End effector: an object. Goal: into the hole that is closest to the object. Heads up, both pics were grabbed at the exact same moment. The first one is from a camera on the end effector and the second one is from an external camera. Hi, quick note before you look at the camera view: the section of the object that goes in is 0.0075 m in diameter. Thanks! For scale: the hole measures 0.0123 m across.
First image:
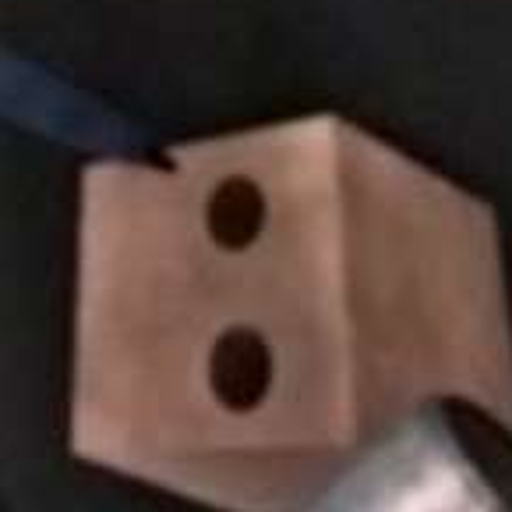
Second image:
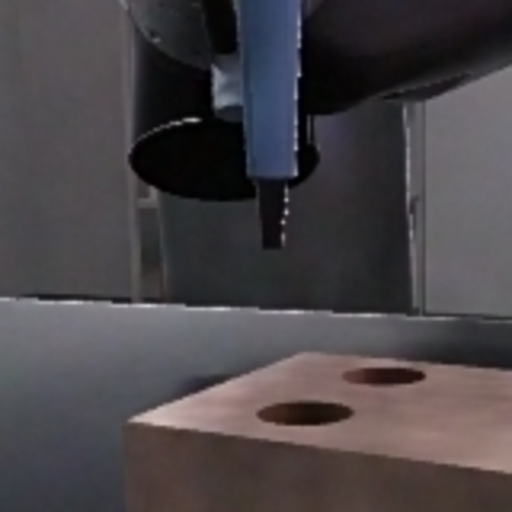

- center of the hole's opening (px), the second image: (305, 413)
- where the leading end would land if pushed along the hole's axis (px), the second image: (276, 408)
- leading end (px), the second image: (272, 248)
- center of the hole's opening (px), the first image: (235, 212)

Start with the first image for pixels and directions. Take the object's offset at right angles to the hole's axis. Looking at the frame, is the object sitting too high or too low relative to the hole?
Too high
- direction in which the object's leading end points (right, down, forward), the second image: [0.01, 0.99, 0.15]
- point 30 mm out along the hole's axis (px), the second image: (300, 171)

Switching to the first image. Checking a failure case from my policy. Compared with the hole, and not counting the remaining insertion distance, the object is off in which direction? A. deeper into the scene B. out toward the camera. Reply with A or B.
B

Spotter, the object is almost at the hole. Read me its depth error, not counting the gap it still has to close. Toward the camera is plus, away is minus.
+4.0 mm
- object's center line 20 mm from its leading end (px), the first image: (82, 122)
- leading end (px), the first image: (172, 166)
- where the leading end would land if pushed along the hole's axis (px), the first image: (257, 211)
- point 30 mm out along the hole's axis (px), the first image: (109, 147)
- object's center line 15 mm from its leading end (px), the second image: (270, 125)

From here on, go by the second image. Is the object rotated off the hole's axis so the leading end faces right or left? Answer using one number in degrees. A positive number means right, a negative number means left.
0
